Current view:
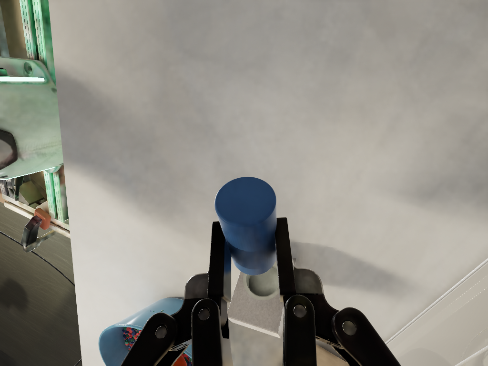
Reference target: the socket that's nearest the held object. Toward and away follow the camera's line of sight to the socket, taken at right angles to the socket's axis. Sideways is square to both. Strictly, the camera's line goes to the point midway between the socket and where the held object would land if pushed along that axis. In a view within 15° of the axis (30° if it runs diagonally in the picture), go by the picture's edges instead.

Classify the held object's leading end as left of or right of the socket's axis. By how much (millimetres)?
1.7 mm right
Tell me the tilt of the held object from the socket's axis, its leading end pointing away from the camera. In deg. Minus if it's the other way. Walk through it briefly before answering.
If it were straight, the held object would be seen about 27° from end-on
It's seen about 25° from end-on
Its back end leans 27 - 25 = 2° closer to the camera, so its leading end points farther from the camera
Answer: 2
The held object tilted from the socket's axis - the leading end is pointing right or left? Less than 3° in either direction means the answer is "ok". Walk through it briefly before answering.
Leading end at [254, 253]
50 mm back along its center line: [246, 208]
If it were straight, that would be at [234, 209]
The difference has a component of 11.0 px right
At about 2.07 px/mm, that's 11.0 / 2.07 = 5.3 mm
Its back end leans asin(5.3 / 50) = 6° that way, so its leading end points left
Answer: left
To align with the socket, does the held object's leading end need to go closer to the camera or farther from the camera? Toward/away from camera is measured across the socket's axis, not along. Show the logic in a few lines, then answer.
Leading end at [254, 253], socket at [263, 278]
Gap along the axis ≈ 63.5 mm
Pushed straight in, it lands at [268, 286]
Its miss has a component of 9.5 px closer to the camera
Scale that way ≈ 1.2 px/mm
Offset = 9.5 / 1.2 = 7.9 mm
Answer: farther
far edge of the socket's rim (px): [256, 263]
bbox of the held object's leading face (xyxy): [232, 233, 276, 276]
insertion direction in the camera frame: [0.22, 0.64, 0.73]
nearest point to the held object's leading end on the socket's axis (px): [247, 244]
